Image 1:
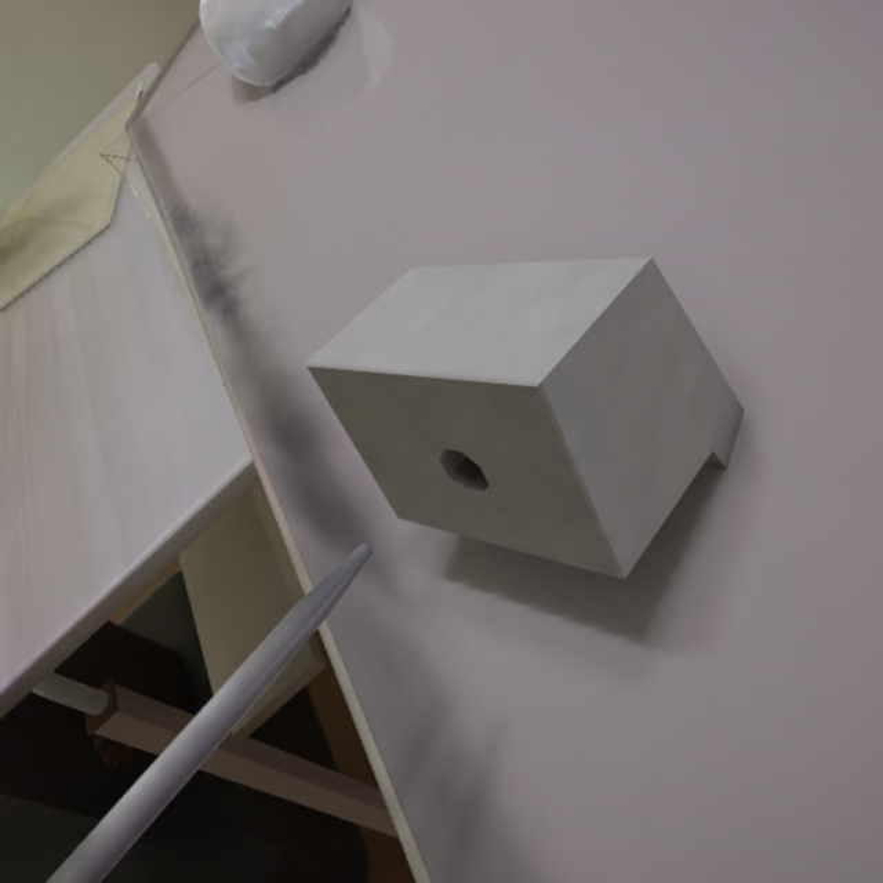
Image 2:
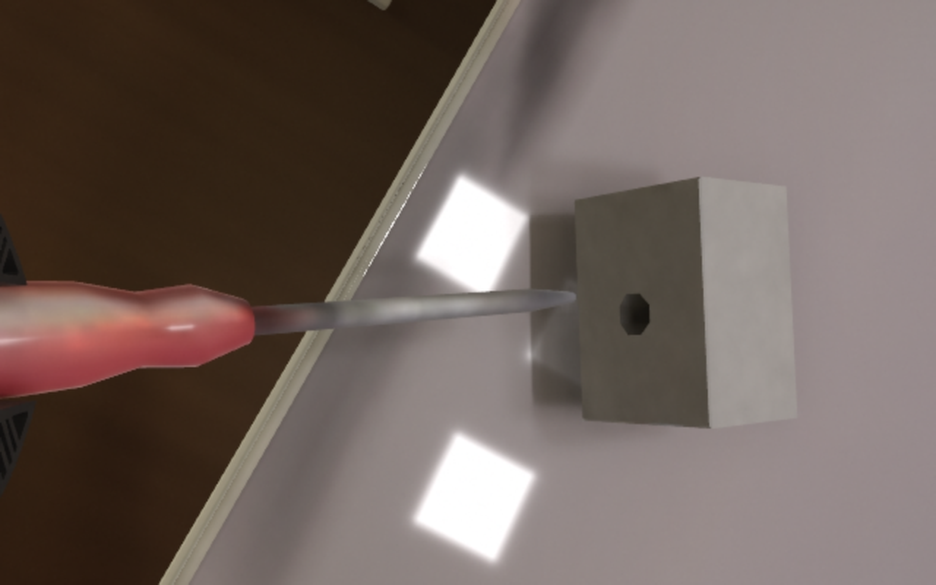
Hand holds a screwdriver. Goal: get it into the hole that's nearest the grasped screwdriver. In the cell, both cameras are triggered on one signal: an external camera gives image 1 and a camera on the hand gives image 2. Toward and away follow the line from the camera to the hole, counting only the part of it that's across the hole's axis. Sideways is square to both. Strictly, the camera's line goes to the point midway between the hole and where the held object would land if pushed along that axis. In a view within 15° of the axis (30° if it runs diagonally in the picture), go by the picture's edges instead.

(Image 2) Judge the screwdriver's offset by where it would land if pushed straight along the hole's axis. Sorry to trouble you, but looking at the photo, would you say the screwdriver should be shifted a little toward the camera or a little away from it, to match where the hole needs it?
away

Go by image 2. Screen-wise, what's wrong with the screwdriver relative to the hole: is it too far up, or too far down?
It's too far up on the screen.

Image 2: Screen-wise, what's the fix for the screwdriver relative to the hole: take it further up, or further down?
Take it further down on the screen.

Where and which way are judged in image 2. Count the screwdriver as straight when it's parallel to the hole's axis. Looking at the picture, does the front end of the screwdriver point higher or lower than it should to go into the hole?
higher

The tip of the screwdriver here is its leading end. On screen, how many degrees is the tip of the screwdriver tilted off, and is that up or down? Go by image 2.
3°, up
